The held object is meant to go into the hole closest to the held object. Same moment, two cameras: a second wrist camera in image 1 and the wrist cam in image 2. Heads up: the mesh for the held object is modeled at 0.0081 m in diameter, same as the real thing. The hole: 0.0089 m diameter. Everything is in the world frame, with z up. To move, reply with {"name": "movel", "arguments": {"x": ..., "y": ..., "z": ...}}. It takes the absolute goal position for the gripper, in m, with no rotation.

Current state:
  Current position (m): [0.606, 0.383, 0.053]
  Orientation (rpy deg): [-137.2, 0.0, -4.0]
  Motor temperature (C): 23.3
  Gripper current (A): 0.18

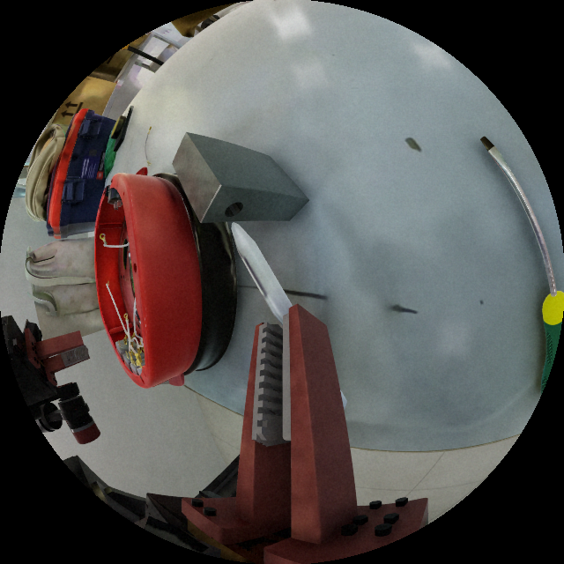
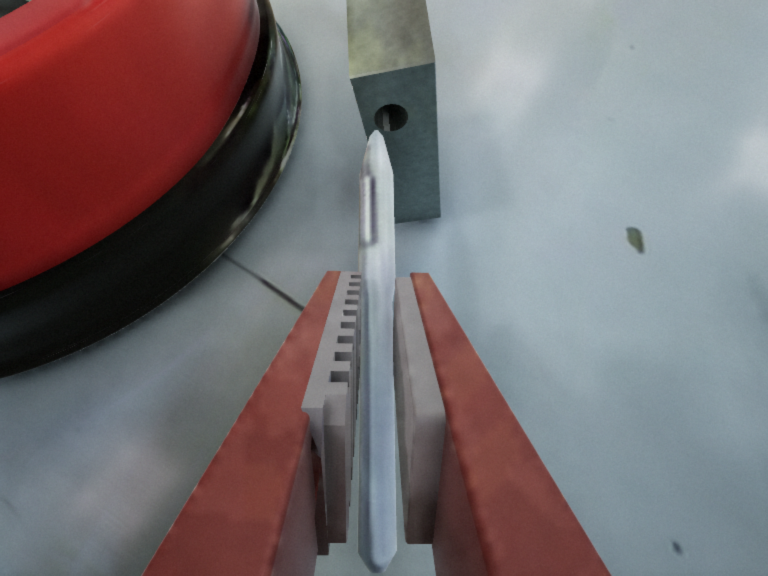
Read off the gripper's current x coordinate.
0.606
